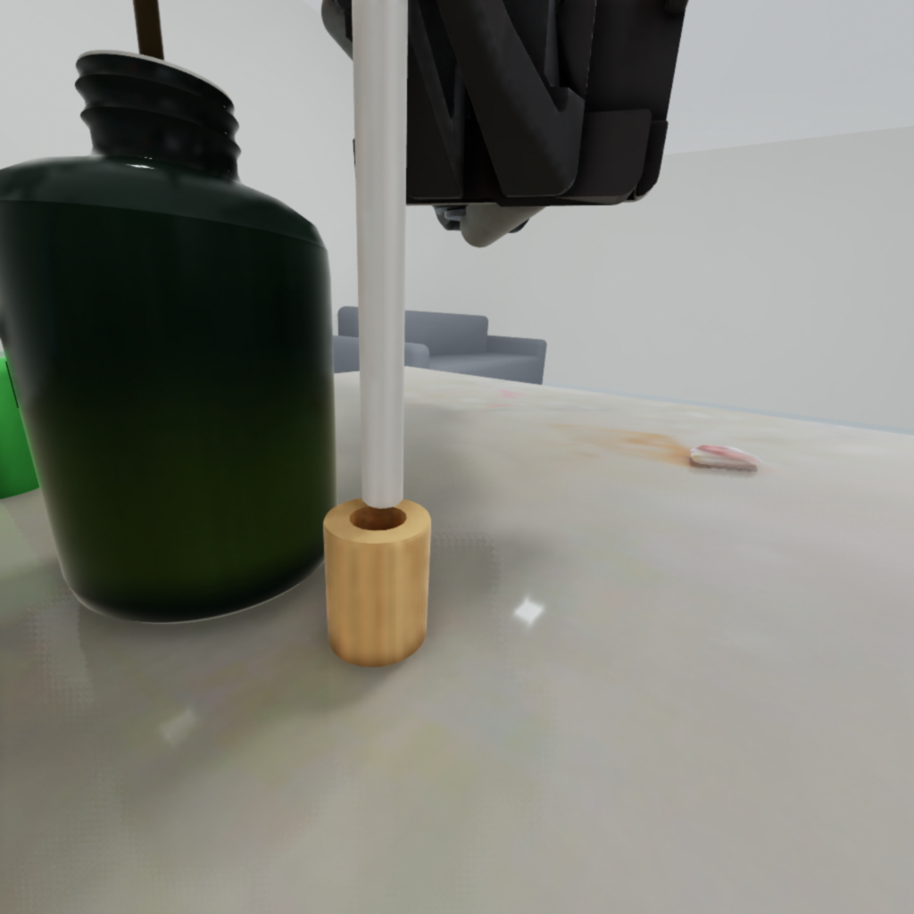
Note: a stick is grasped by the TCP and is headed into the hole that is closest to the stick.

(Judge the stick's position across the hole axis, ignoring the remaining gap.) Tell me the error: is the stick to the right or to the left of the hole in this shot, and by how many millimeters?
To the right, 0.8 millimeters
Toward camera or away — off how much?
1.6 mm away from the camera.
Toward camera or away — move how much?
1.6 mm toward the camera.
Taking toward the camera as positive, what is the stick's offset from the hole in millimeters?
-1.6 mm
